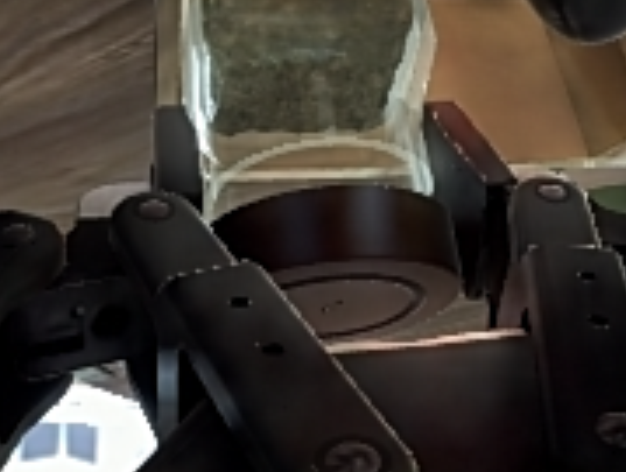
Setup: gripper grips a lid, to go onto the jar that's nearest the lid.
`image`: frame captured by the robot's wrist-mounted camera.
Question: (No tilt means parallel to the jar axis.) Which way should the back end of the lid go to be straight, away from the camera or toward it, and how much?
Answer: Toward the camera, 4 degrees.
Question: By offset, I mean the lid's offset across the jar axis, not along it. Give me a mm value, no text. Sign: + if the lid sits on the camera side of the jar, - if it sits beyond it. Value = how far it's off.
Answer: -9.1
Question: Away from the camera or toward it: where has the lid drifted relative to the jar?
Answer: Away from it
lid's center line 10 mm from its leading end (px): (329,296)
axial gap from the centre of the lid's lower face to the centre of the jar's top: 0.24 cm
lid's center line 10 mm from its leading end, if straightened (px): (330,294)
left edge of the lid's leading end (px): (196,256)
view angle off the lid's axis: 67°
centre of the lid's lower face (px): (324,242)
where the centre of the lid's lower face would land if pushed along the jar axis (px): (322,229)
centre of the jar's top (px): (318,204)
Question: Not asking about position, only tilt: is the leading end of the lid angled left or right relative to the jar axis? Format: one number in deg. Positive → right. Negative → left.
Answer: 1
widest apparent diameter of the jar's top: 232 px
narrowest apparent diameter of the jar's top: 117 px
